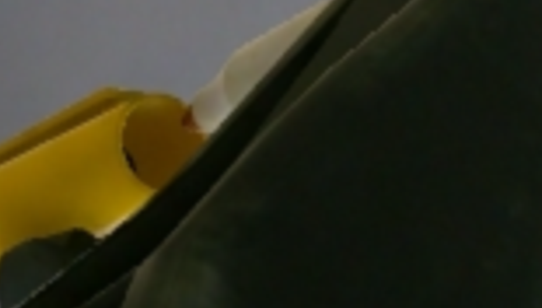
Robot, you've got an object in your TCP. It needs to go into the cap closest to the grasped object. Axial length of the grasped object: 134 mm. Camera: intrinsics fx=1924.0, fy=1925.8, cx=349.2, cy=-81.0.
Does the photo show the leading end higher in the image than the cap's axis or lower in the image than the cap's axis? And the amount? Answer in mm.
Higher, 1.0 mm
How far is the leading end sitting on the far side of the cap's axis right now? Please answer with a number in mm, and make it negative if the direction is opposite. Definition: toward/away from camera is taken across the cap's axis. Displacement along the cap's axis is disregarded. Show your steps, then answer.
Leading end at (185, 123), cap at (163, 145)
Gap along the axis ≈ 0.8 mm
Pushed straight in, it lands at (180, 125)
Its miss has a component of 24.1 px away from the camera
Scale that way ≈ 8.45 px/mm
Offset = 24.1 / 8.45 = 2.9 mm
So: 2.9
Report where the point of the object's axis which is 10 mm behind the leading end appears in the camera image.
(240, 95)
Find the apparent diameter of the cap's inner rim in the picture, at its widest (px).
96 px
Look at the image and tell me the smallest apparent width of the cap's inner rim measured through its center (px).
79 px
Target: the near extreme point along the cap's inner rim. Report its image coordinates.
(127, 164)
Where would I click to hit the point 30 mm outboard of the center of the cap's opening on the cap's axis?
(341, 56)
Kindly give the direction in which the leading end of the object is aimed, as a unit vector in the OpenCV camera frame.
[-0.58, 0.34, 0.74]
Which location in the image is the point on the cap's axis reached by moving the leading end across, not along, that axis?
(168, 143)
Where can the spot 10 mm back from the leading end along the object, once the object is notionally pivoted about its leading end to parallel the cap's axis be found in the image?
(239, 95)
